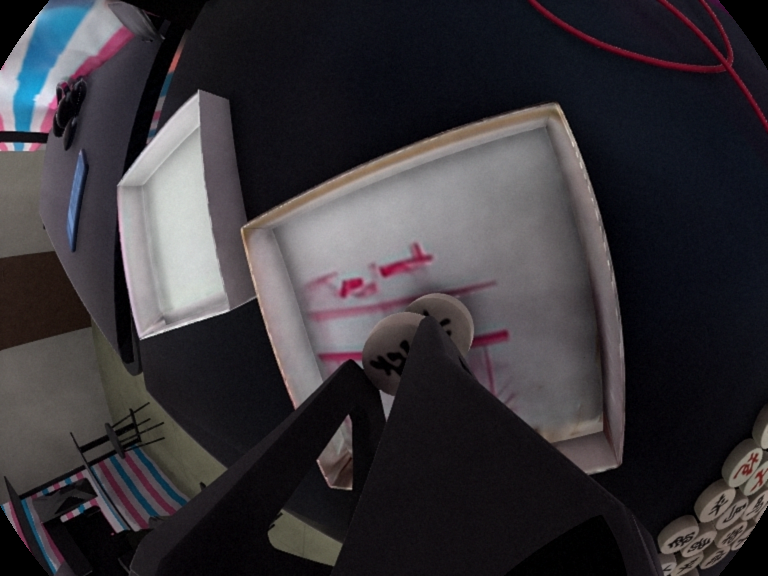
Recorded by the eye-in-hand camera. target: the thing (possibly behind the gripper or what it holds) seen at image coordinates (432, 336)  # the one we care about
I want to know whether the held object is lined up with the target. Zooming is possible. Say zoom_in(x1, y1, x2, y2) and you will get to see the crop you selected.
zoom_in(300, 240, 490, 430)
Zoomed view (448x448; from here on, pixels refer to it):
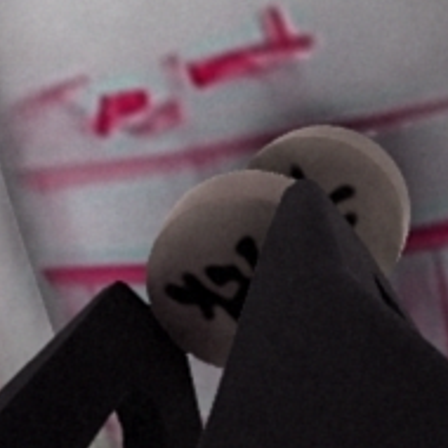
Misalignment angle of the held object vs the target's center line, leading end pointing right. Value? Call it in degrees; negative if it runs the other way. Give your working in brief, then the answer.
Leading end at (253, 255)
10 mm back along its center line: (244, 291)
If it were straight, that would be at (230, 281)
The difference has a component of 14.3 px right
At about 7.51 px/mm, that's 14.3 / 7.51 = 1.9 mm
Its tail end leans asin(1.9 / 10) = 11° that way, so its leading end points left
So: -11
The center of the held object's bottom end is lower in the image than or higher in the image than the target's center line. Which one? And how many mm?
lower, 3.4 mm
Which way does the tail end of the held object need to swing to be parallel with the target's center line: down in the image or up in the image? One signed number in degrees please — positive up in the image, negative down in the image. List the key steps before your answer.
Leading end at (253, 255)
10 mm back along its center line: (244, 291)
If it were straight, that would be at (230, 281)
The difference has a component of 9.0 px down in the image
At about 7.17 px/mm, that's 9.0 / 7.17 = 1.3 mm
Its tail end leans asin(1.3 / 10) = 7° that way, so its leading end points up in the image
So: 7
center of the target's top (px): (312, 226)
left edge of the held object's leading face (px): (161, 252)
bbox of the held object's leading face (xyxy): [161, 168, 347, 334]
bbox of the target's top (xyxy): [226, 136, 403, 311]
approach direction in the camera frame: [0.36, -0.14, 0.92]
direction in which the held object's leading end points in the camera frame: [0.18, -0.27, 0.95]
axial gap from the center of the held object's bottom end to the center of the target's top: 5.6 mm
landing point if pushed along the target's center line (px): (264, 243)
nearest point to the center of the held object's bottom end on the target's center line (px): (303, 238)
